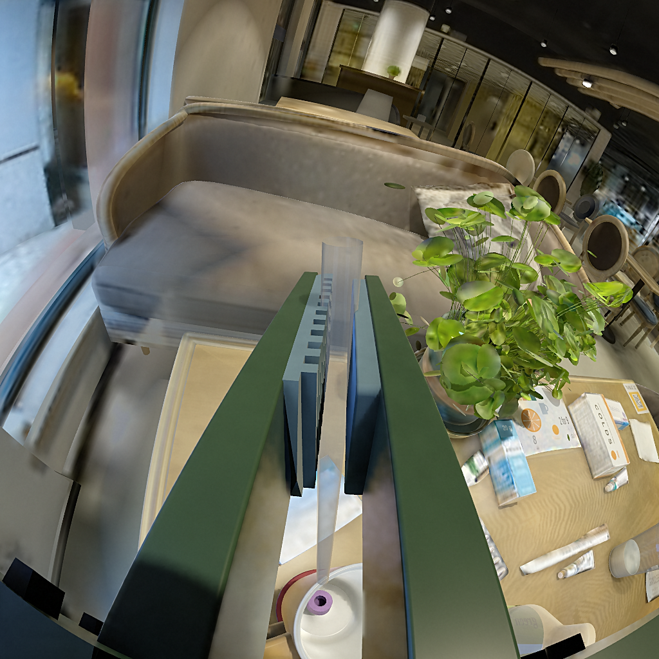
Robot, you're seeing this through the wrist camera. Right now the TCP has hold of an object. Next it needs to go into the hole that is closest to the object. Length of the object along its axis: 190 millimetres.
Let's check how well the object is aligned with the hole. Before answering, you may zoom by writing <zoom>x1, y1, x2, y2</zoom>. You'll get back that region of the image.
<zoom>270, 540, 370, 640</zoom>
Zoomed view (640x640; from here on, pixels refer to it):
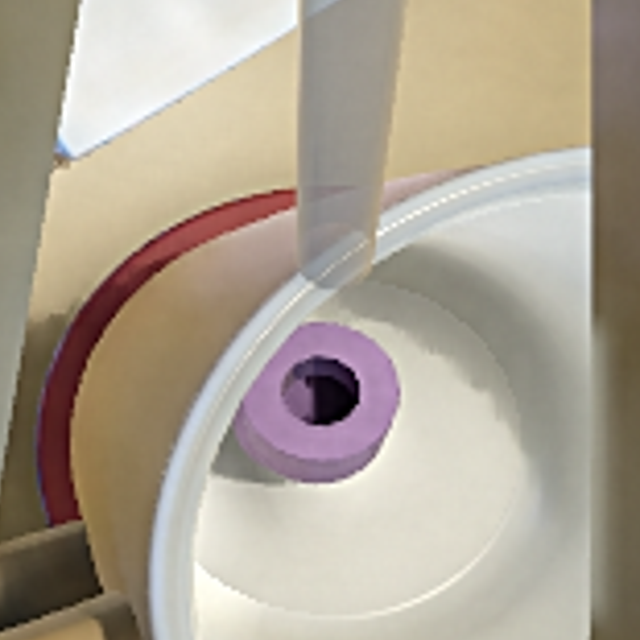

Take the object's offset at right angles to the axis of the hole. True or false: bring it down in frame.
True

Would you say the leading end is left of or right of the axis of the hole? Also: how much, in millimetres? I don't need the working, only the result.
Right, 0.1 mm

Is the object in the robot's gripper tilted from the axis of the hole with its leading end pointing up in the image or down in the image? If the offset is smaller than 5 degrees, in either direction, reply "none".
none

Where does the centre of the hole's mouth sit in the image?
[320, 391]

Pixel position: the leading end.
[334, 256]

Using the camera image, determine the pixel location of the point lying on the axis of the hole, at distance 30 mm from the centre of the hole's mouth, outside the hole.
[324, 359]

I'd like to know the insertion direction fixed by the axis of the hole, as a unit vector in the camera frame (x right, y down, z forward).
[-0.04, 0.83, 0.56]

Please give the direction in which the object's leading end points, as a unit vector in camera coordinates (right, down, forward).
[-0.03, 0.86, 0.51]

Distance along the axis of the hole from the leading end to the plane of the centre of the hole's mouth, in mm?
Can't tell exactly from nearly end-on: probably 59 to 88 mm. A look from the side would settle it.

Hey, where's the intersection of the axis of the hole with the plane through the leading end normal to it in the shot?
[333, 292]

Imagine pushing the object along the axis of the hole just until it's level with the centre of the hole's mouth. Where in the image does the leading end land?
[322, 364]
